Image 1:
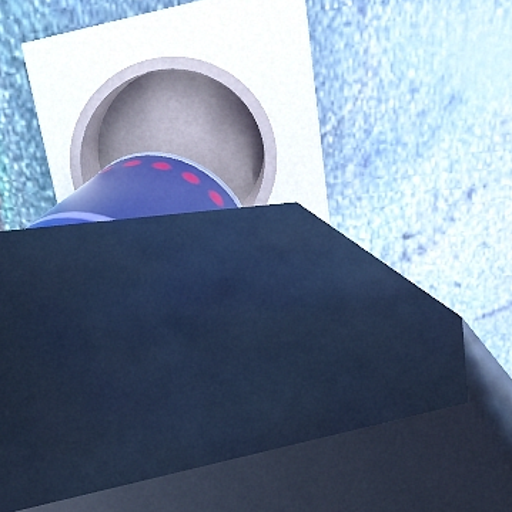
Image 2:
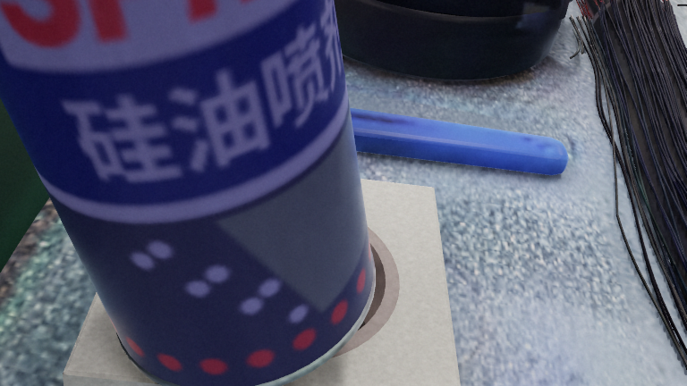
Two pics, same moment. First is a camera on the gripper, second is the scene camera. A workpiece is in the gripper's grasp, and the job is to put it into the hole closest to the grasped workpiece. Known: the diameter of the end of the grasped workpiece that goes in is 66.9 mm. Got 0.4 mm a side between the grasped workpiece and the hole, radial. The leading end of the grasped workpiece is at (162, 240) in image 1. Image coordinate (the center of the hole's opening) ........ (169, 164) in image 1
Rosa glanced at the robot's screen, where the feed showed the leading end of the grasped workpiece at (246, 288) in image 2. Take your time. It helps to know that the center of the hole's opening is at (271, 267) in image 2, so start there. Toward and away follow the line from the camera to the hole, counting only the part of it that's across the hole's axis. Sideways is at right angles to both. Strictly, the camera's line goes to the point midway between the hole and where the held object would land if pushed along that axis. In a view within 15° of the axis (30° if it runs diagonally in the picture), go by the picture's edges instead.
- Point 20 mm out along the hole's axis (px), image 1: (161, 174)
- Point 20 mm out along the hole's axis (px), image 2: (276, 213)
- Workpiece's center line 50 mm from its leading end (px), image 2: (198, 132)
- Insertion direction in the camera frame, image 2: [-0.13, 0.81, 0.57]
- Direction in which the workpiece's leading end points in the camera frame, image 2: [0.13, 0.75, 0.65]
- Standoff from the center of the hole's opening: 14 mm
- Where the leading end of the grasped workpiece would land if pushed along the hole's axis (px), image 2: (243, 325)
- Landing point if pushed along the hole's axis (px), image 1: (167, 229)
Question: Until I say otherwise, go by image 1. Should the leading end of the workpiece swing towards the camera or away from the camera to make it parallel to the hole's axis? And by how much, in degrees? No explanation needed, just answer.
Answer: Away, 13.7°
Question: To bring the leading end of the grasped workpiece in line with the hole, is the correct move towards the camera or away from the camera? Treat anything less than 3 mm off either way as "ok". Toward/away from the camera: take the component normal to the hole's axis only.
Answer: Towards
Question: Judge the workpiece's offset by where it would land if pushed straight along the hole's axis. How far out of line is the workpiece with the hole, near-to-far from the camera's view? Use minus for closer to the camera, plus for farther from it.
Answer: +23 mm
